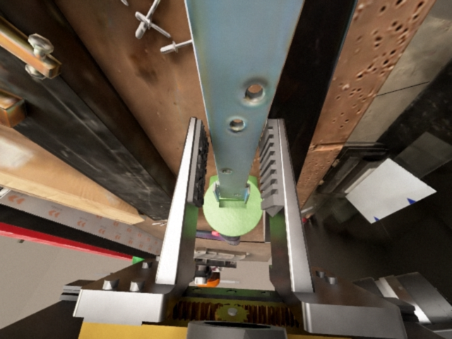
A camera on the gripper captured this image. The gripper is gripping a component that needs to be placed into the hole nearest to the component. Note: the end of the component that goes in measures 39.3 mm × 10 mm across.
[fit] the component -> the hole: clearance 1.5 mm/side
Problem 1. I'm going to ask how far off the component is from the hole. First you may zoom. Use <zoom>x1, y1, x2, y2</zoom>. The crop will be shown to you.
<zoom>200, 130, 300, 230</zoom>
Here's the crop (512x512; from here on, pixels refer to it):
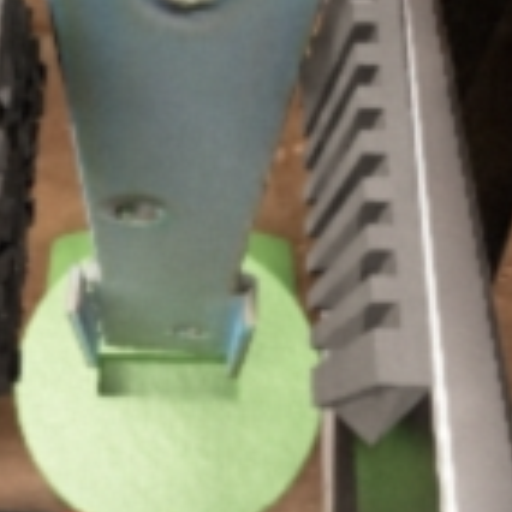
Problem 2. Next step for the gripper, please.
Swing the component's tail end 2.2° toward the bottom of the picture, pivoting on its leading end. Turn it 2.9° anticlockwise, as seen from its tail end. Then slide it straight in.
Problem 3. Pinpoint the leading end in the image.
[164, 355]
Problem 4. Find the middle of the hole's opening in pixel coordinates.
[167, 375]
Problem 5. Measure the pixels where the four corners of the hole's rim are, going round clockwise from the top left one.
[98, 352], [237, 355], [238, 398], [97, 396]
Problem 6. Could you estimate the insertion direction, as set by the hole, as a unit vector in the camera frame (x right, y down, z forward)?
[0.05, 0.37, 0.93]
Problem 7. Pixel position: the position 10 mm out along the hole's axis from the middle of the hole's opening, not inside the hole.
[167, 369]
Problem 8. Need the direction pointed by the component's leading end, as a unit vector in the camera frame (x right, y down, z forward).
[0.03, 0.41, 0.91]
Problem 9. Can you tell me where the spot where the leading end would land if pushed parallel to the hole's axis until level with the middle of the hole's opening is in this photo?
[165, 375]
